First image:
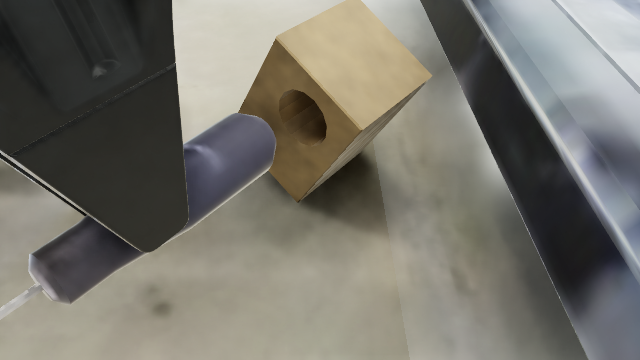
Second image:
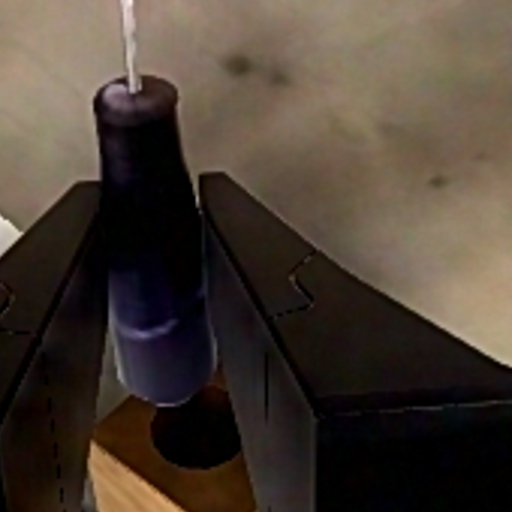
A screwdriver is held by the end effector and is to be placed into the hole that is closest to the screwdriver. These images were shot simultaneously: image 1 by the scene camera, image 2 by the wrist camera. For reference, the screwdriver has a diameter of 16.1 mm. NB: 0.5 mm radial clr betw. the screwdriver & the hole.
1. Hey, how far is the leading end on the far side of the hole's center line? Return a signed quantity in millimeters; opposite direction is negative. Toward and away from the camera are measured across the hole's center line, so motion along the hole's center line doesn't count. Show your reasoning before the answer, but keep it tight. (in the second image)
The second image: leading end at (169, 382), hole at (200, 426)
The first image: leading end at (261, 133), hole at (302, 118)
Let g be the gap along the axis, d the offset away from the second image's camera, and s the offset to the right in the second image
s ≈ -4.1 mm
In the second image it looks 7.1 mm out along the axis: 0.62 g + 0.78 d + 0.01 s = 7.1
In the first image it looks -2.4 mm across the axis (down is positive): 0.89 d - 0.46 s = -2.4
Solving: g = 17.6 mm, d = -4.8 mm
Answer: -4.8
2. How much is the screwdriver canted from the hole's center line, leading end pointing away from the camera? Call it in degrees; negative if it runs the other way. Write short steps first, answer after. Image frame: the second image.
If it were straight, the screwdriver would be seen about 40° from end-on
It's seen about 42° from end-on
Its tail end leans 42 - 40 = 2° farther from the camera, so its leading end points closer to the camera
Answer: -2
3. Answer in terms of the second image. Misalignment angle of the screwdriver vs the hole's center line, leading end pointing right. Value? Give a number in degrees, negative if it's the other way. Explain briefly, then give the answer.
Leading end at (169, 382)
50 mm back along its center line: (140, 133)
If it were straight, that would be at (135, 140)
The difference has a component of 6.3 px right
At about 7.25 px/mm, that's 6.3 / 7.25 = 0.9 mm
Its tail end leans asin(0.9 / 50) = 1° that way, so its leading end points left
Answer: -1
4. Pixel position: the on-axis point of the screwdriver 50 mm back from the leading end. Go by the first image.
(78, 260)
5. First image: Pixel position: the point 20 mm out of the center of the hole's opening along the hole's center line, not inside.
(249, 153)
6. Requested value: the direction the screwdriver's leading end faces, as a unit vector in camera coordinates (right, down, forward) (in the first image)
[0.63, -0.53, 0.57]
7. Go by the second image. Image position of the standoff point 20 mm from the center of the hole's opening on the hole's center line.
(190, 345)
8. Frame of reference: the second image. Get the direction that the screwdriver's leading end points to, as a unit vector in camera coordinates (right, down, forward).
[0.07, 0.85, 0.52]
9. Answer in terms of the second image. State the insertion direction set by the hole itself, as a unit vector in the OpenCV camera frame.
[0.08, 0.83, 0.55]
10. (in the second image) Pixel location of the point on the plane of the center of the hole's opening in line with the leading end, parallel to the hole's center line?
(179, 453)
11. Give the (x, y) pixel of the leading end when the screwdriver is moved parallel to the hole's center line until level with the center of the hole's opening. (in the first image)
(308, 102)
